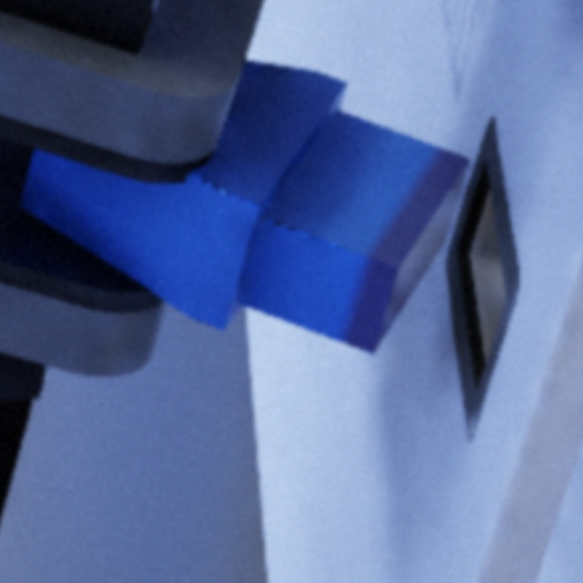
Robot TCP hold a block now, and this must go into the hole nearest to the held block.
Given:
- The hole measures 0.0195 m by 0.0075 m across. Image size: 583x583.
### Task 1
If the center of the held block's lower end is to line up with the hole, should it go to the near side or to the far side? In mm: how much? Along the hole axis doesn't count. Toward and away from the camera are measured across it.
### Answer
Far side, 3.0 mm
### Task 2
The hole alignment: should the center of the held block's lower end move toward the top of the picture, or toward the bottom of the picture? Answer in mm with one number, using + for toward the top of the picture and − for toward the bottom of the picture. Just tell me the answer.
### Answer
-0.4
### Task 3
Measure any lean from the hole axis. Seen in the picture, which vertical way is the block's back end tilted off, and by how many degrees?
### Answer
Up, 8°
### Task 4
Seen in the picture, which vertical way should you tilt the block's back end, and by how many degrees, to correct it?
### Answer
Down, 8°
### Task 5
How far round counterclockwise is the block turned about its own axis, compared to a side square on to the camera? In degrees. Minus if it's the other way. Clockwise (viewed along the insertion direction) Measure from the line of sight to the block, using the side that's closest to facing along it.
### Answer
-28
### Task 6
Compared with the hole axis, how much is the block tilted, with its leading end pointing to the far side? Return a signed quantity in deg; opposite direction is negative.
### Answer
-17
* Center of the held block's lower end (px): (423, 255)
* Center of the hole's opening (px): (481, 273)
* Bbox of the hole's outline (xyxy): [455, 154, 507, 394]
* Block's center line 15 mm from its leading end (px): (211, 177)
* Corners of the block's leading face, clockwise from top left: (471, 158), (445, 242), (373, 355), (399, 268)
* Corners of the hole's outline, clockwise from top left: (485, 154), (507, 297), (476, 394), (455, 249)
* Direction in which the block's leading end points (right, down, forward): [0.93, 0.35, -0.15]
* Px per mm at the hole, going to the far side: 2.9
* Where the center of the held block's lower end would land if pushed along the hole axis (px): (490, 269)
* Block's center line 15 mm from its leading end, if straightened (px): (202, 209)
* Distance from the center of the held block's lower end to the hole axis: 3.0 mm
